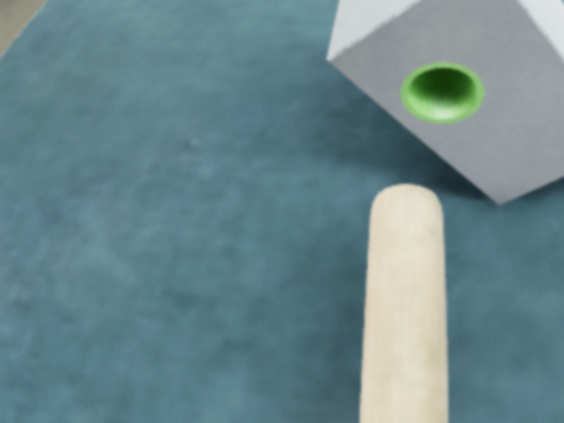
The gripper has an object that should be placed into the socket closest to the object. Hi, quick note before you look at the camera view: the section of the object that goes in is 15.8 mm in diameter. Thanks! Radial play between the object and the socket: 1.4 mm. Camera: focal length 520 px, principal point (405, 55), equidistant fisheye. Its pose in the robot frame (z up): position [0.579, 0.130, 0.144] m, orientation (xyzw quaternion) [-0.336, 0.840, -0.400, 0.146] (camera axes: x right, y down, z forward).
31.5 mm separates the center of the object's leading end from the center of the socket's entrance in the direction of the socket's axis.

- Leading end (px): (407, 197)
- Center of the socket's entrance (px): (442, 94)
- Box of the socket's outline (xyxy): [407, 67, 477, 119]
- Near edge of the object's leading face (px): (406, 178)
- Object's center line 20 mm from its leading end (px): (405, 278)
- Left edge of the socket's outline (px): (406, 95)
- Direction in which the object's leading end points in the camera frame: [0.02, -0.62, 0.78]
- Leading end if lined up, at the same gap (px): (446, 194)
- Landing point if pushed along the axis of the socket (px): (409, 98)

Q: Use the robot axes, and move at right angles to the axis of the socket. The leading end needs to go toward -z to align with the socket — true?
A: No

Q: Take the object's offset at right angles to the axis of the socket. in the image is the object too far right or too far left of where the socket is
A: too far left

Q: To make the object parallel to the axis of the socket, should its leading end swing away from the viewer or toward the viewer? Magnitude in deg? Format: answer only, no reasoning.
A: Toward, 1.1 deg

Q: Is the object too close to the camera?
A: No.

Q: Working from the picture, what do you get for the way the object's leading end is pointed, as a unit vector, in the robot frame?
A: [0.67, -0.75, -0.02]

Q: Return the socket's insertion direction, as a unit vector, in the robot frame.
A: [0.67, -0.75, 0.00]
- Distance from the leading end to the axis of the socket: 8.8 mm
